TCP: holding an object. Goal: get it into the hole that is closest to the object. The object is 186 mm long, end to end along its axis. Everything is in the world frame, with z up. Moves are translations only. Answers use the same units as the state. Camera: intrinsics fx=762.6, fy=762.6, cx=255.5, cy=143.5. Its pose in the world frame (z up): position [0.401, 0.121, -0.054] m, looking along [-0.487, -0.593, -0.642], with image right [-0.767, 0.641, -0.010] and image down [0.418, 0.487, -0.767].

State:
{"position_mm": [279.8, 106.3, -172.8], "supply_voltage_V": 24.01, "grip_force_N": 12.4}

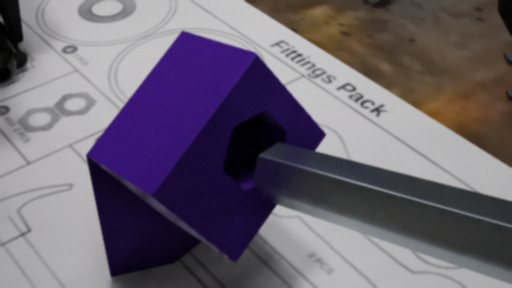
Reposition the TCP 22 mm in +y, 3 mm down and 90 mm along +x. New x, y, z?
[369.8, 128.3, -175.8]
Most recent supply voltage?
24.01 V
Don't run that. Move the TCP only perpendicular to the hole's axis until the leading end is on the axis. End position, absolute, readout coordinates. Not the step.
[281.6, 104.6, -166.3]
